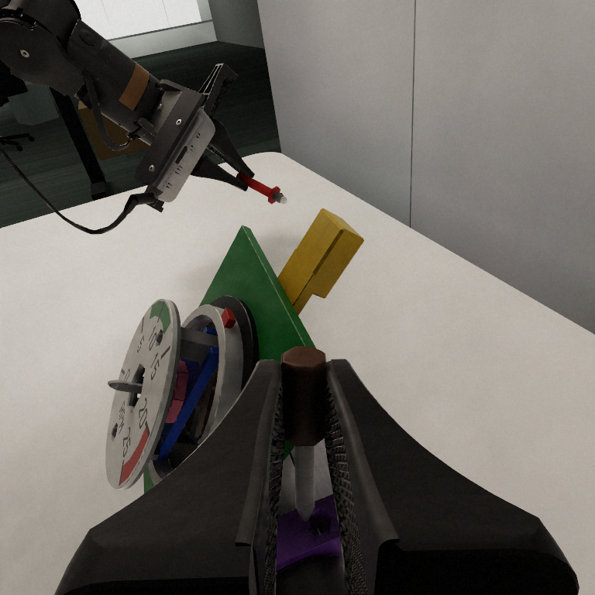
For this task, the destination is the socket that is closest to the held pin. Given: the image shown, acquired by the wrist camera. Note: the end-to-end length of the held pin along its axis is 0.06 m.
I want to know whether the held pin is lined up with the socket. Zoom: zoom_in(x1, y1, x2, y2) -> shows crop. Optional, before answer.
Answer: zoom_in(270, 430, 400, 560)
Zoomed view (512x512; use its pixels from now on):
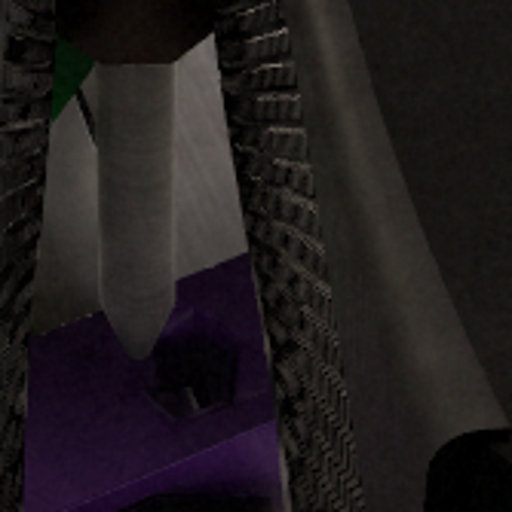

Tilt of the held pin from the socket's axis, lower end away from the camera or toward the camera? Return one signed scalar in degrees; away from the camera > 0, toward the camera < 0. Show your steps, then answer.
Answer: Lower end at (138, 350)
30 mm back along its center line: (135, 59)
If it were straight, that would be at (81, 140)
The difference has a component of 71.4 px away from the camera
At about 12.14 px/mm, that's 71.4 / 12.14 = 5.9 mm
Its tail end leans asin(5.9 / 30) = 11° that way, so its lower end points toward the camera
=> -11

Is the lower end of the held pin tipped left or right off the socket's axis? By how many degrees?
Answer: 10° left

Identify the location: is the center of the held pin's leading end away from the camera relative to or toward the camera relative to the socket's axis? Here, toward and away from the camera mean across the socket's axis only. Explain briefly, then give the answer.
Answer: Lower end at (138, 350), socket at (183, 364)
Gap along the axis ≈ 2.4 mm
Pushed straight in, it lands at (141, 364)
Its miss has a component of 12.0 px away from the camera
Scale that way ≈ 12.33 px/mm
Offset = 12.0 / 12.33 = 1.0 mm
=> Away
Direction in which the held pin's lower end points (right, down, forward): [0.01, 0.92, 0.39]
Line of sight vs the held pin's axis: 40°
